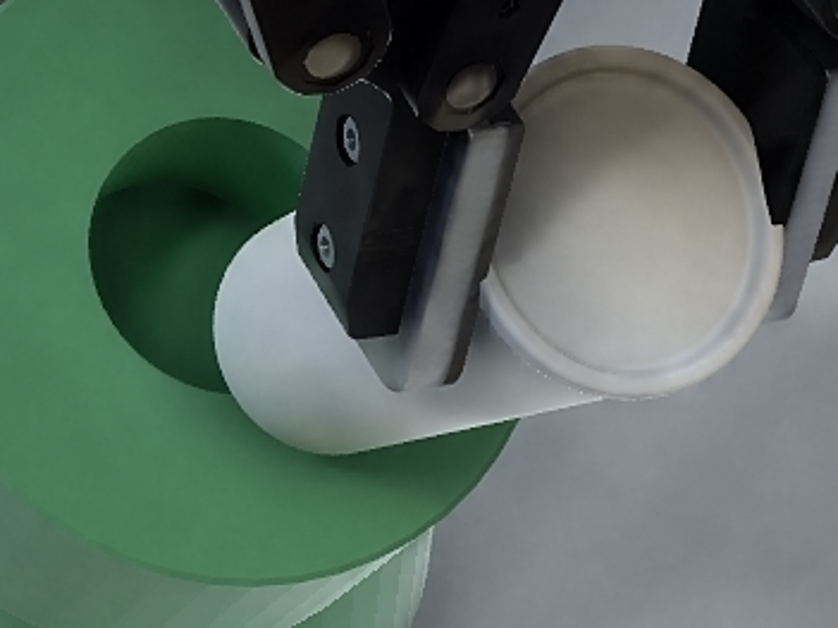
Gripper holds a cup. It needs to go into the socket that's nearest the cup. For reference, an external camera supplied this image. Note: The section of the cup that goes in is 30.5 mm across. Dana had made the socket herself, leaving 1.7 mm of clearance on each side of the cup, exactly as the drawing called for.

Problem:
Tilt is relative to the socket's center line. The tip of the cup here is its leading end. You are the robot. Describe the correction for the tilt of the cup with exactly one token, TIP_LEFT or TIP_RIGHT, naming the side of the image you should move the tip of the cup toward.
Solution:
TIP_RIGHT
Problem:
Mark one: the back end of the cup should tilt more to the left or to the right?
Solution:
left
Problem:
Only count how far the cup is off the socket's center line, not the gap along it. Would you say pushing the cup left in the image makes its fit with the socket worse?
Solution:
No
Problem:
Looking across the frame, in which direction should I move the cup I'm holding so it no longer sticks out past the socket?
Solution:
To the left.
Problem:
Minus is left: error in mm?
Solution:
10.7 mm
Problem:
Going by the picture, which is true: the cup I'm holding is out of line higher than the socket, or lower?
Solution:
lower
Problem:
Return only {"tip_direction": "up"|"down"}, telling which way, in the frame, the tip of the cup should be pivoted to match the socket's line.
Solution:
{"tip_direction": "down"}
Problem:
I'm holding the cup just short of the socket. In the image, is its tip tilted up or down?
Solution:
Up
